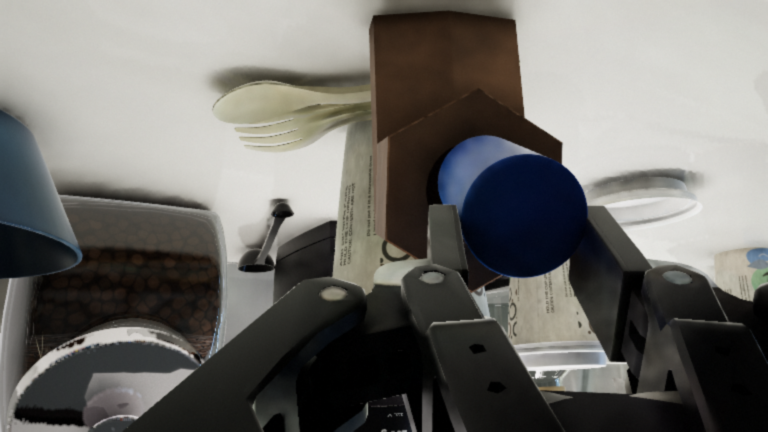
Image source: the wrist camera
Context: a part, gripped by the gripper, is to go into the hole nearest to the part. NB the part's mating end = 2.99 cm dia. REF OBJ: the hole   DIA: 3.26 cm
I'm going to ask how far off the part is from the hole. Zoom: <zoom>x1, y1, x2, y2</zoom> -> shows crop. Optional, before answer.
<zoom>340, 40, 570, 270</zoom>
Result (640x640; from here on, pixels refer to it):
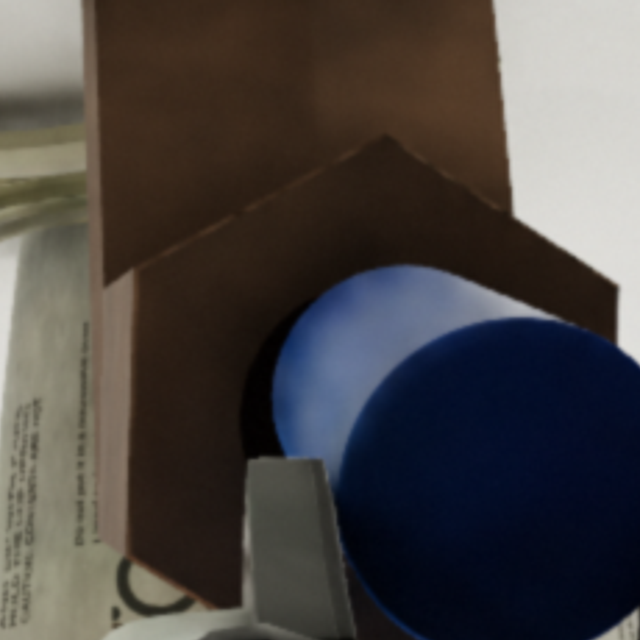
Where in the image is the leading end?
(400,394)
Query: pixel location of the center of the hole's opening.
(376,419)
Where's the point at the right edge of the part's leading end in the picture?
(529,396)
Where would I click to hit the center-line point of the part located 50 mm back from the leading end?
(489,474)
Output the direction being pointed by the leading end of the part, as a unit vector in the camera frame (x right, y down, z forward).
[-0.01, -0.19, 0.98]
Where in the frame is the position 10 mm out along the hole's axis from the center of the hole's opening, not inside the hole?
(397,420)
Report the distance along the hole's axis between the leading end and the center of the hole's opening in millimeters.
Hard to tell when looking along the axis: roughly 0 to 15 mm. A side view would help.
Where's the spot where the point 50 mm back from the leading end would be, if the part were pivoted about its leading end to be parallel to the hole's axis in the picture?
(542,388)
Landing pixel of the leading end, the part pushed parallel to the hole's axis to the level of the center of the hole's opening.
(389,395)
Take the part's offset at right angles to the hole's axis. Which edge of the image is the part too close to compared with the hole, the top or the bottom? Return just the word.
top
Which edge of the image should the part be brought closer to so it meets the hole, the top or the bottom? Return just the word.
bottom
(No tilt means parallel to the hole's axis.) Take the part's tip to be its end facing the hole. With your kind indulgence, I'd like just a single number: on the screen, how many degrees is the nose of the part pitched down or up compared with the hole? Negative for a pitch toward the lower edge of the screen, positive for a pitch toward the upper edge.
+8.8°
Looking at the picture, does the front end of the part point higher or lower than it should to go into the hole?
higher
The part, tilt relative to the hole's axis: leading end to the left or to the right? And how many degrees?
Right, 5.2 degrees
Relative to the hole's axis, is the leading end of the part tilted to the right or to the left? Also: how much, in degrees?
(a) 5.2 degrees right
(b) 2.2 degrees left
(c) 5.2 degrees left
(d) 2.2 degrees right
a
